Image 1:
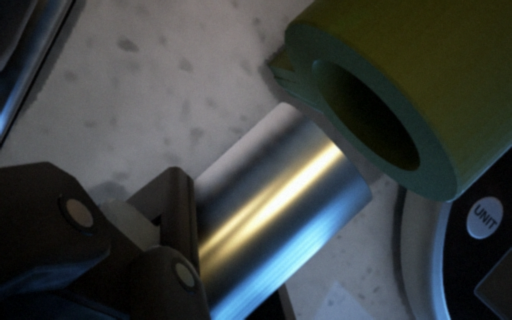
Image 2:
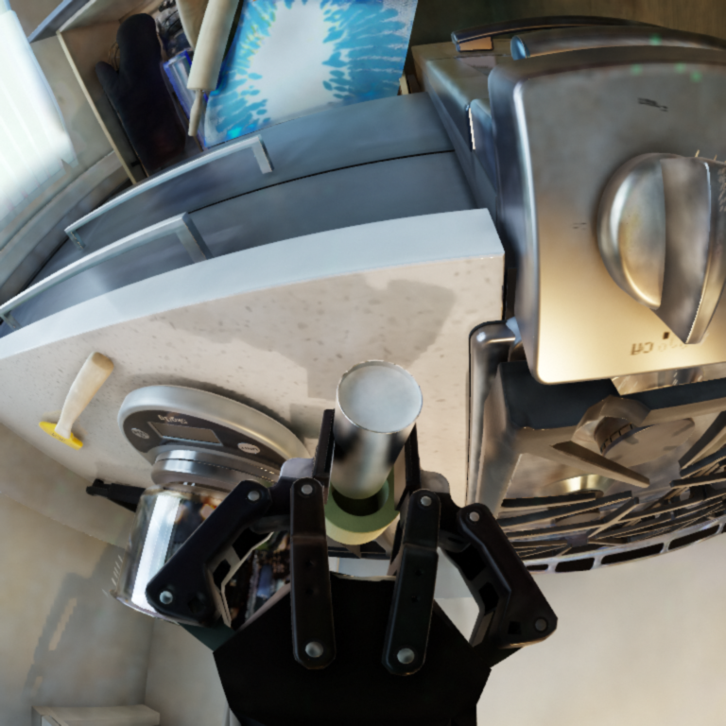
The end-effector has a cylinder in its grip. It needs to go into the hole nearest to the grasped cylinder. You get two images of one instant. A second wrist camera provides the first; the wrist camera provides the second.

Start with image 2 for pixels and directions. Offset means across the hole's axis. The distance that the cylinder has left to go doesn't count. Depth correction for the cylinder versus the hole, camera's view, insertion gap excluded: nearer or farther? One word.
nearer
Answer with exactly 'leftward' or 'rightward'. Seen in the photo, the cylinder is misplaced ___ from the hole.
leftward
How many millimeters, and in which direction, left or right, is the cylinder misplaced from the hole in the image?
4 mm, left
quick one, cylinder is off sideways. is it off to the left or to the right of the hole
to the left
